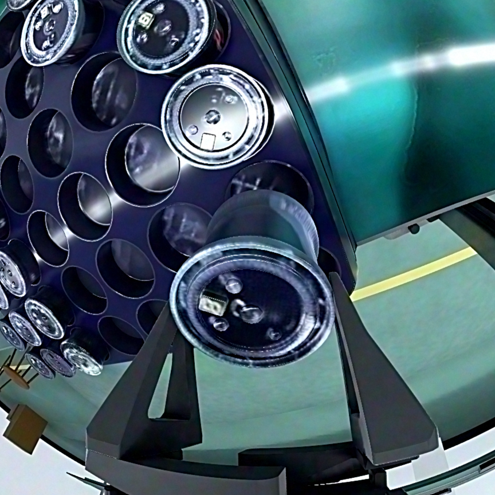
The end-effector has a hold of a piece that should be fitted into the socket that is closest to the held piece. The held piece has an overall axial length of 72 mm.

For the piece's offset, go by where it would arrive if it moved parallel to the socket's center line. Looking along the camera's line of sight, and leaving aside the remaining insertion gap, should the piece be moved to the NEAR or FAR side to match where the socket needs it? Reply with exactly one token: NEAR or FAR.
NEAR

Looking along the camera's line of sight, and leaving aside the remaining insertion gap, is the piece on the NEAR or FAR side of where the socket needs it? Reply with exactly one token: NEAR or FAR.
FAR
